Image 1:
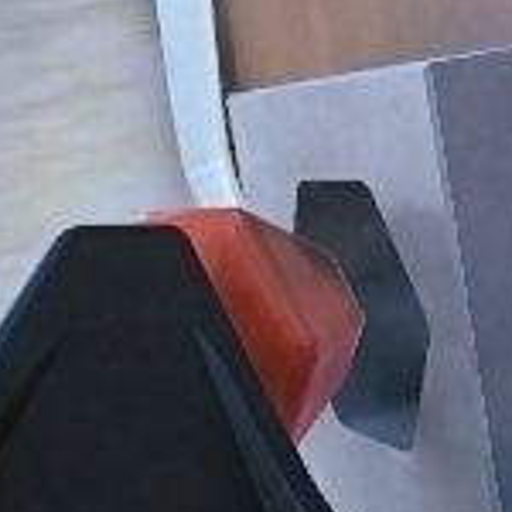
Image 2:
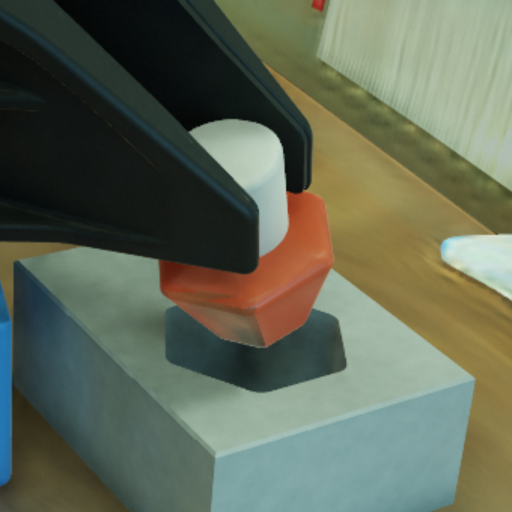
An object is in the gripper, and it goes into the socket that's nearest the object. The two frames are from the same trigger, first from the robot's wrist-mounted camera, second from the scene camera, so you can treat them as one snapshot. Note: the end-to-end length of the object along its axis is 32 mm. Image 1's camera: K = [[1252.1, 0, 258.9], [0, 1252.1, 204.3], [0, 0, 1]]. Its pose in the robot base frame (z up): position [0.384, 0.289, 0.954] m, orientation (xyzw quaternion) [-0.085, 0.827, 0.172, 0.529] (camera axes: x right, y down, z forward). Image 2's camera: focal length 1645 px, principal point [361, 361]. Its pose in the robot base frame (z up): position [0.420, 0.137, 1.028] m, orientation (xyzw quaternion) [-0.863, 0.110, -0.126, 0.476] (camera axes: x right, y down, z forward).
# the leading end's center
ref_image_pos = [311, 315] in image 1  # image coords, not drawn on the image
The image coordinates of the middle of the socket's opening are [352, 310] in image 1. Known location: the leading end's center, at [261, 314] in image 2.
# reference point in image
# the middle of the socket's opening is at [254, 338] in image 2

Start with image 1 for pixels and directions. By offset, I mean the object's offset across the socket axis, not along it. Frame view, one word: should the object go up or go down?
down

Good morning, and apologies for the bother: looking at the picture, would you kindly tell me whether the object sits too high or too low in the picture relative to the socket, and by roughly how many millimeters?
Too high, by 0.6 mm

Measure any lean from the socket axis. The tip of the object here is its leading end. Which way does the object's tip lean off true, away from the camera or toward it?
Away

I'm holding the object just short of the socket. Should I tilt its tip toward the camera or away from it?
Toward the camera.
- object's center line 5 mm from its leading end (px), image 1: [276, 323]
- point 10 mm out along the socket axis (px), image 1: [266, 333]
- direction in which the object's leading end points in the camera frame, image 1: [0.72, -0.12, 0.68]
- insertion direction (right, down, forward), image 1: [0.90, -0.19, 0.38]
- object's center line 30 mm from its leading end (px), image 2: [224, 165]
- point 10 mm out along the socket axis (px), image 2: [259, 282]
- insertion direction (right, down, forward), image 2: [-0.11, 0.85, 0.51]
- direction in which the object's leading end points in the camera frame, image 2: [0.13, 0.68, 0.72]
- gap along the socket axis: 4.6 mm
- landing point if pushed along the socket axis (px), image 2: [258, 339]
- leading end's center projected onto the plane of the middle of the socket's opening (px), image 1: [349, 305]

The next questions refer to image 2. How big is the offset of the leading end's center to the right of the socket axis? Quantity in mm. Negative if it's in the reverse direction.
0.6
